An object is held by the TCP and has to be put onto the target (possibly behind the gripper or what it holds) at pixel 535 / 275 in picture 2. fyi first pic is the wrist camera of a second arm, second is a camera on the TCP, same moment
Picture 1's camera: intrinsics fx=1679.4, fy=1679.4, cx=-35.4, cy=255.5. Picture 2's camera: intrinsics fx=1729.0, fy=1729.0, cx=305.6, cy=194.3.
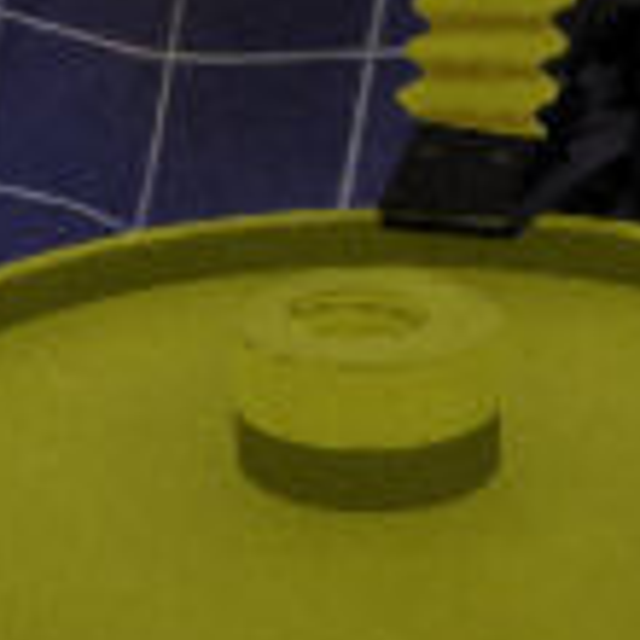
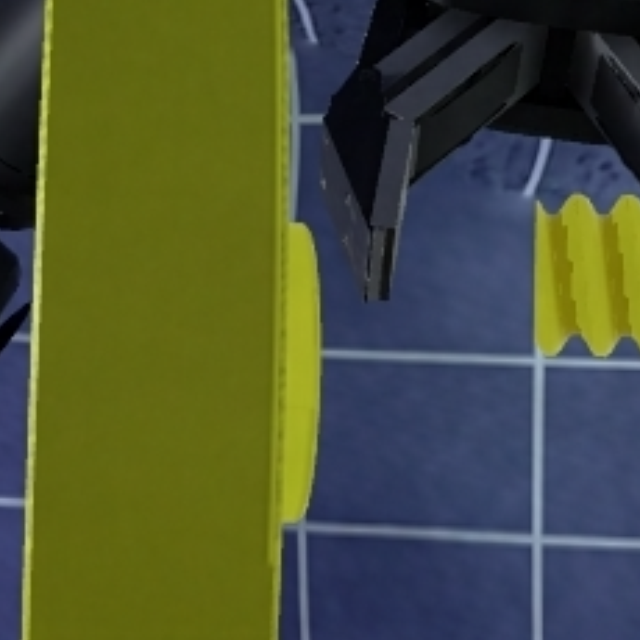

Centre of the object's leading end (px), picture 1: (362, 314)
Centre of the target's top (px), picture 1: (477, 124)
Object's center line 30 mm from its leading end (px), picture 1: (367, 487)
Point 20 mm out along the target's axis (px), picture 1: (453, 257)
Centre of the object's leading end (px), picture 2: (301, 371)
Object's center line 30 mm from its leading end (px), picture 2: (84, 367)
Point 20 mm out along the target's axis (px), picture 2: (389, 273)
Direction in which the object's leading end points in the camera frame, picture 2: [0.99, 0.03, 0.12]
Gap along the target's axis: 32.2 mm
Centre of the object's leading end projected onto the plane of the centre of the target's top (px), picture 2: (535, 377)
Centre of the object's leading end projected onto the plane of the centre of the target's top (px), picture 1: (397, 110)
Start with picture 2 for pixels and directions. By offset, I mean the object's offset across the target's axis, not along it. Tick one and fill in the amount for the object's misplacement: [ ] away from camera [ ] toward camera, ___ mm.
Away from camera, 2.2 mm
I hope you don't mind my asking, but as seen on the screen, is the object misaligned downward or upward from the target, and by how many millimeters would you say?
Downward, 13.8 mm
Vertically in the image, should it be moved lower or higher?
Higher
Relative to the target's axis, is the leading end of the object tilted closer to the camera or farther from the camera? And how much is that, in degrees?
Farther, 15°
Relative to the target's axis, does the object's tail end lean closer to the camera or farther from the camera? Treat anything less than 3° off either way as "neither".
Closer
